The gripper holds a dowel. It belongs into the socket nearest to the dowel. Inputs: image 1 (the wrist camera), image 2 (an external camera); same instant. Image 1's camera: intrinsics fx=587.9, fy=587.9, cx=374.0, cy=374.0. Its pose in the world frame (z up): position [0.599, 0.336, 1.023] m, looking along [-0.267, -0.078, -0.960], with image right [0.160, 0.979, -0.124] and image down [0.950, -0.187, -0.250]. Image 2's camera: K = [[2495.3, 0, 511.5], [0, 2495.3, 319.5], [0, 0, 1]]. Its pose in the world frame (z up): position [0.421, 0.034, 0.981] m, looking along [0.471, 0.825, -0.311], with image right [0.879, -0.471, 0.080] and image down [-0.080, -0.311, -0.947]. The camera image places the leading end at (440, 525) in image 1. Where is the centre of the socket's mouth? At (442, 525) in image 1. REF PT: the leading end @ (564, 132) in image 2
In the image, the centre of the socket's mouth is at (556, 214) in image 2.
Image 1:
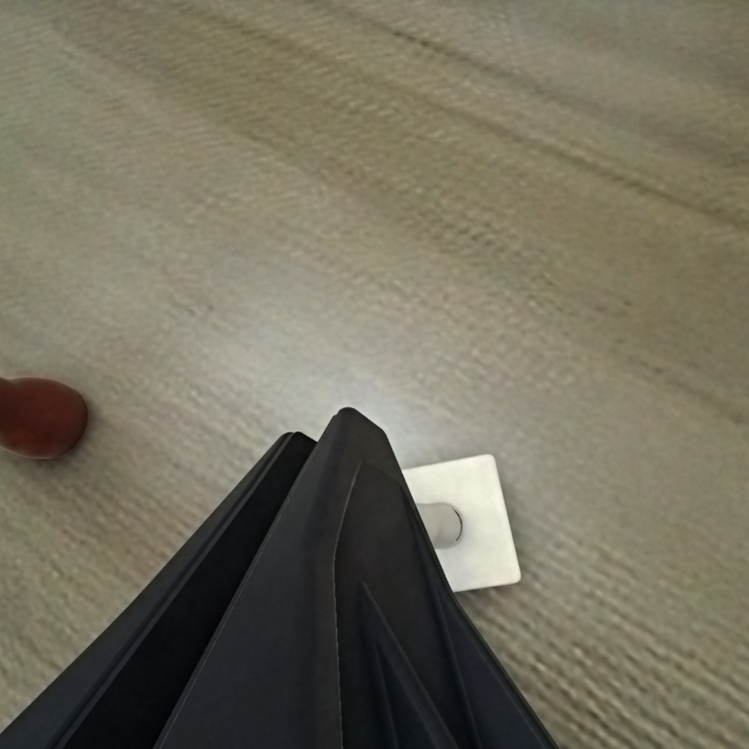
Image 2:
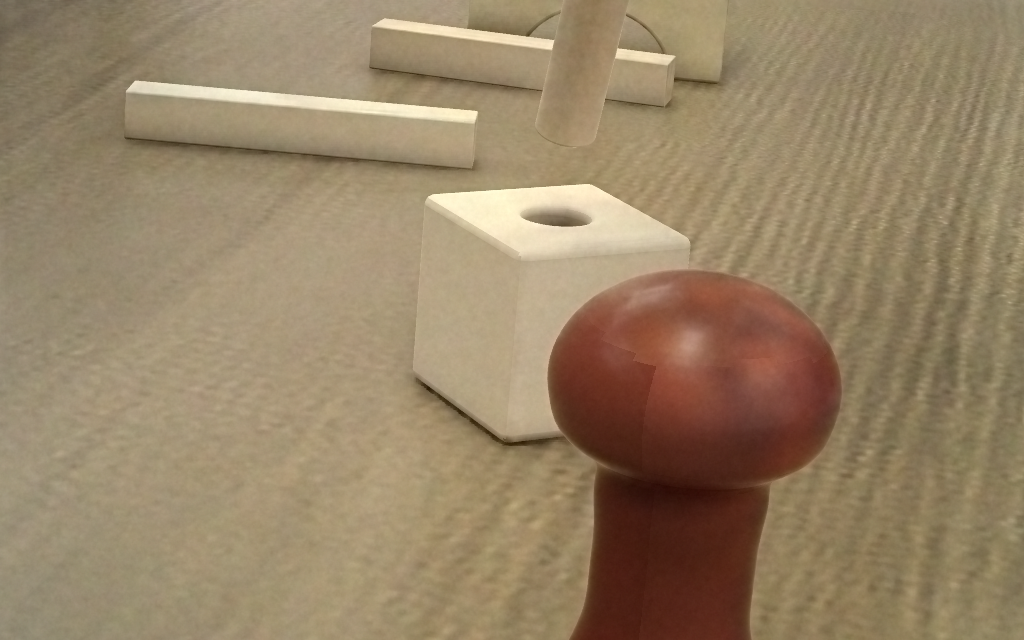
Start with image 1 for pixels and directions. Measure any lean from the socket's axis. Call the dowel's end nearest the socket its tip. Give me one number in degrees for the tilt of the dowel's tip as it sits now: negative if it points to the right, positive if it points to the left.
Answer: -17°
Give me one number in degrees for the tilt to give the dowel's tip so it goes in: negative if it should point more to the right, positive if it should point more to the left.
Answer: +17°
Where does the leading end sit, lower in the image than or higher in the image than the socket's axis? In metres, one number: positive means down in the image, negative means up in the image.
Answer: 0.0001
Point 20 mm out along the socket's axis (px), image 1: (441, 525)
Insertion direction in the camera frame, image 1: [0.12, 0.25, 0.96]
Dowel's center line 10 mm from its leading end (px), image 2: (579, 71)
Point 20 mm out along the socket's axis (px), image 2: (568, 79)
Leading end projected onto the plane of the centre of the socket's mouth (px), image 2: (557, 215)
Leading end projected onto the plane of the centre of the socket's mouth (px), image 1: (441, 526)
